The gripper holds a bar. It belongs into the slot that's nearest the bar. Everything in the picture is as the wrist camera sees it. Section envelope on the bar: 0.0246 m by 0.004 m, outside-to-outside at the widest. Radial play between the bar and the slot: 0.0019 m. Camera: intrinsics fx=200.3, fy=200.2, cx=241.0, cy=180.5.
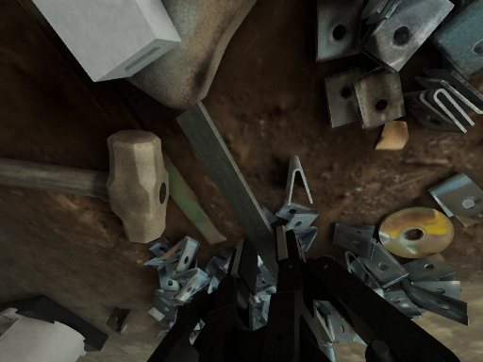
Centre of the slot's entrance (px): [139, 60]
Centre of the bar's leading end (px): [187, 109]
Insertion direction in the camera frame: [-0.43, -0.79, -0.44]
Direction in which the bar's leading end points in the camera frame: [-0.47, -0.84, -0.28]
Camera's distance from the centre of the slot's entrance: 14.6 cm
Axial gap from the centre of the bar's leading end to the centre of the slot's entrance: 34.9 mm
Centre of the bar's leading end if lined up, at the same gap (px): [174, 117]
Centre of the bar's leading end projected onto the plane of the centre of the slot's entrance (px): [153, 51]

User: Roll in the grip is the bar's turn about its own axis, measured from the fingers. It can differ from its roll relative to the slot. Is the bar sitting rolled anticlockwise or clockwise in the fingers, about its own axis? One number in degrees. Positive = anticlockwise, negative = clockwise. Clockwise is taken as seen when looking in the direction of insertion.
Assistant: 23

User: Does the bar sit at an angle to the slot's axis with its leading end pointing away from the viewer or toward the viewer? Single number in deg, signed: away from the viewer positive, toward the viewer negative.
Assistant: 10

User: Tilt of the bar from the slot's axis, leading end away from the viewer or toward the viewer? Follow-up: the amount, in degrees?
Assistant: Away, 10°

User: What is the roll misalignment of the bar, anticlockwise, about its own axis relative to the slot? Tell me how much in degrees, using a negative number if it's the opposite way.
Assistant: 20

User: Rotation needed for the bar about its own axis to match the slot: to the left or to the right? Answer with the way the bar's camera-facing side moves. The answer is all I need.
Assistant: Right
